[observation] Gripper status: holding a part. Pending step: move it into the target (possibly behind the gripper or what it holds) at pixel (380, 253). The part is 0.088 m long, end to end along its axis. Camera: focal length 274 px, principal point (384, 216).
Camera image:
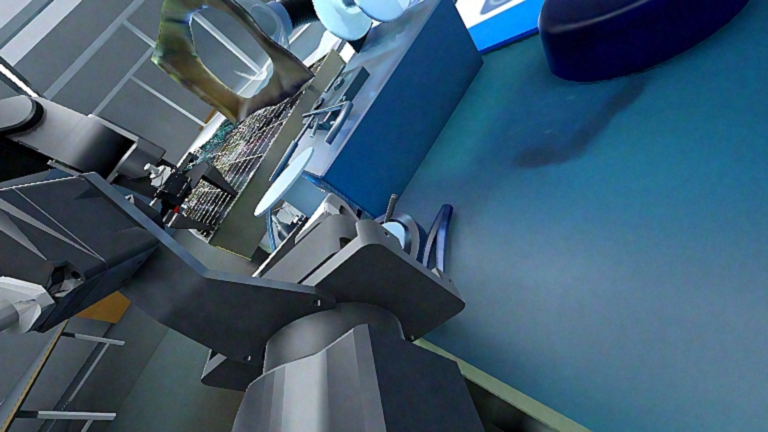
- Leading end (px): (377, 252)
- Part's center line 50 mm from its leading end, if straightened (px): (329, 222)
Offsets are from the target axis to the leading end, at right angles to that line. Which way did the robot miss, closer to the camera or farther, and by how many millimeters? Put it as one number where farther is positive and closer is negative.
-5.8 mm
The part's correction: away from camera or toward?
Away from the camera.
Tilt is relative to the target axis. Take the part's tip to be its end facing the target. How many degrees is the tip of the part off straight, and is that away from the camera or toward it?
9°, toward the camera
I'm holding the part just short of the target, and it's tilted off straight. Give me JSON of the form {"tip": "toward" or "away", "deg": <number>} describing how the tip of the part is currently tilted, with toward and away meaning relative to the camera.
{"tip": "toward", "deg": 9}
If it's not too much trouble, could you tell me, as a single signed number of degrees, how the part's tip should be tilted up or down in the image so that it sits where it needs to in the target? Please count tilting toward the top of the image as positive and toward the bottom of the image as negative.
+5°
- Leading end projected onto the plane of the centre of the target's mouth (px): (384, 255)
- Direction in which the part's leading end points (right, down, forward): [0.67, 0.58, 0.46]
